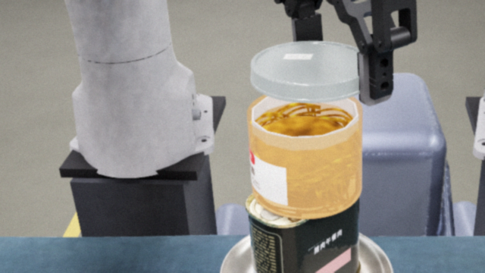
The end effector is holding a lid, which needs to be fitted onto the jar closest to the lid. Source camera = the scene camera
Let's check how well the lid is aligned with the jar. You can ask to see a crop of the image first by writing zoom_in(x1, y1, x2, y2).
zoom_in(190, 20, 410, 240)
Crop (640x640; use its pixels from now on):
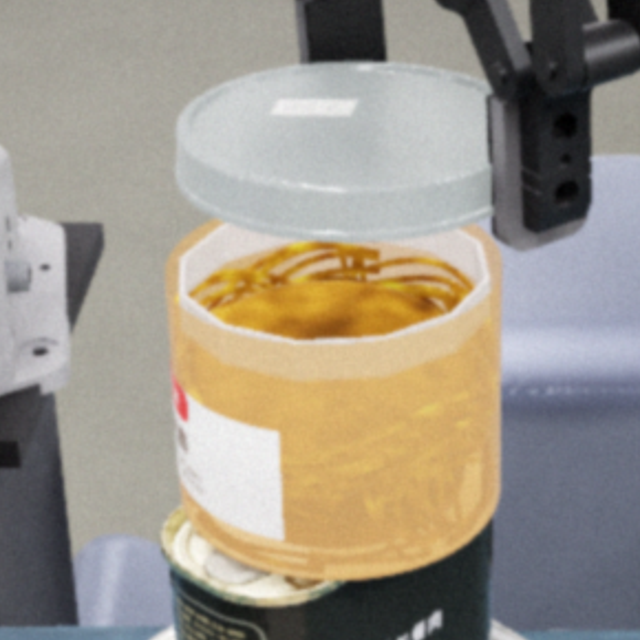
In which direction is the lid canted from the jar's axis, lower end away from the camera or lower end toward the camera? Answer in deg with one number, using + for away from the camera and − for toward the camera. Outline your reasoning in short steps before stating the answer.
If it were straight, the lid would be seen about 66° from end-on
It's seen about 67° from end-on
Its top leans 67 - 66 = 1° away from the camera, so its lower end points toward the camera
Answer: -1
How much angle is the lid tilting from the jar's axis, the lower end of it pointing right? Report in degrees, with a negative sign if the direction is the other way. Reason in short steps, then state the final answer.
Lower end at [351, 169]
10 mm back along its center line: [351, 131]
If it were straight, that would be at [350, 131]
The difference has a component of 0.9 px right
At about 4.2 px/mm, that's 0.9 / 4.2 = 0.2 mm
Its top leans asin(0.2 / 10) = 1° that way, so its lower end points left
Answer: -1
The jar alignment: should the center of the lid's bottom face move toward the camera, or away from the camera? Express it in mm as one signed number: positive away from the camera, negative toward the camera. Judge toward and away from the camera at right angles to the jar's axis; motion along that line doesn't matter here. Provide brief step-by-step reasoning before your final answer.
Lower end at [351, 169], jar at [331, 267]
Gap along the axis ≈ 25.3 mm
Pushed straight on, it lands at [353, 263]
Its miss has a component of 3.2 px away from the camera
Scale that way ≈ 1.83 px/mm
Offset = 3.2 / 1.83 = 1.7 mm
Answer: -1.7
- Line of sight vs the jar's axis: 63°
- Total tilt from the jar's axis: 2°
